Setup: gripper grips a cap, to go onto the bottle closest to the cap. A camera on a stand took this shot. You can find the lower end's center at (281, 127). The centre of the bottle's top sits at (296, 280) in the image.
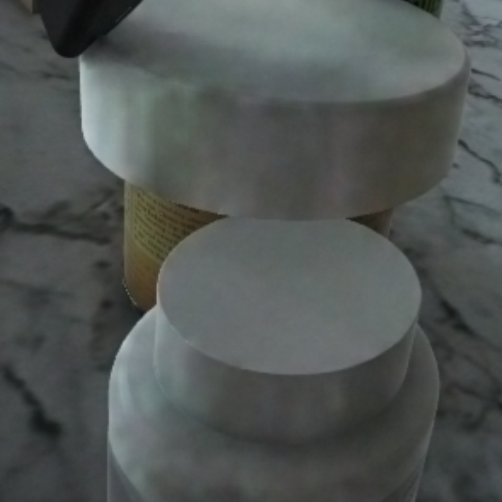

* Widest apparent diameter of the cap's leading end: 373 px
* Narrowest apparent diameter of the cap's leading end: 166 px
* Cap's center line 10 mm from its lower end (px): (288, 58)
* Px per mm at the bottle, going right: 6.5
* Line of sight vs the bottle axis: 51°
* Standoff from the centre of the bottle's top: 31.3 mm
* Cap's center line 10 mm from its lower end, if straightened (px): (289, 59)
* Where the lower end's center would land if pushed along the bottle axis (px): (261, 308)

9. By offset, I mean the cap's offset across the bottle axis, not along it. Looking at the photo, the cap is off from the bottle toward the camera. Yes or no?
Yes

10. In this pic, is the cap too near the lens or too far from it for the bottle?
Too near

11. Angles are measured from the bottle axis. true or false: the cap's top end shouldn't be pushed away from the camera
true

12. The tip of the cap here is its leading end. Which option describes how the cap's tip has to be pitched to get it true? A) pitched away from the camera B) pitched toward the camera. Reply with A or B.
A
